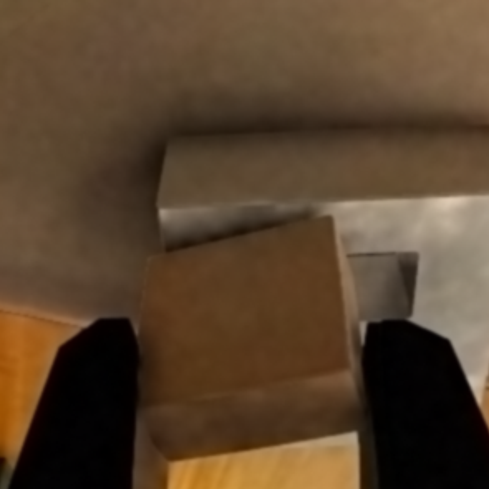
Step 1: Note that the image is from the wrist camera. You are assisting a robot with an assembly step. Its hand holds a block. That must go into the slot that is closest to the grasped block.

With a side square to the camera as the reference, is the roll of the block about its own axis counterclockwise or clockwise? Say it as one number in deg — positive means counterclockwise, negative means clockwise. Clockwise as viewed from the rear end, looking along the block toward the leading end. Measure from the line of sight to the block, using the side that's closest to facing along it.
18.3
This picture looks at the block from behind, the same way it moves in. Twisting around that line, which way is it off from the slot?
Counterclockwise.
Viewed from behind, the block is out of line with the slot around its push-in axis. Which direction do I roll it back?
Clockwise
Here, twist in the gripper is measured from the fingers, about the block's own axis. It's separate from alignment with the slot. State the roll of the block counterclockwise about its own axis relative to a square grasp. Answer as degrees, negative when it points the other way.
14.5
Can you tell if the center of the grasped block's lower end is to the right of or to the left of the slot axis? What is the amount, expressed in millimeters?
Left, 11.4 mm
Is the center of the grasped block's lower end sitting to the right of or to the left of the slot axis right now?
Left
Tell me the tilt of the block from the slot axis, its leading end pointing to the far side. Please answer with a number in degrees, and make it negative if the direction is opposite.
-4.4
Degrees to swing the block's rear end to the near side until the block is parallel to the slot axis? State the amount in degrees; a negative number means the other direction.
4.4
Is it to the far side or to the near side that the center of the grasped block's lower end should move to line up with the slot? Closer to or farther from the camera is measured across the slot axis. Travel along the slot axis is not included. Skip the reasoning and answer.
Far side
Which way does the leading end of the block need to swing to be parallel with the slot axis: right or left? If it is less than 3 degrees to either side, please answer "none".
none
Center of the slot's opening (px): (324, 290)
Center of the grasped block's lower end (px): (251, 265)
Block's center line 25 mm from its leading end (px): (250, 398)
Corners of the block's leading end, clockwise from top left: (146, 255), (332, 211), (353, 275), (180, 313)
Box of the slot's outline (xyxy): [228, 251, 419, 326]
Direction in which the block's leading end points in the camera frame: [0.00, -0.64, 0.77]
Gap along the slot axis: 1.8 mm
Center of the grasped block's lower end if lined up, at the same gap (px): (325, 298)
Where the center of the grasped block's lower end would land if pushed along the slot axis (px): (251, 258)
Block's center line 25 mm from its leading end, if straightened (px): (251, 389)
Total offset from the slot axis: 13.9 mm
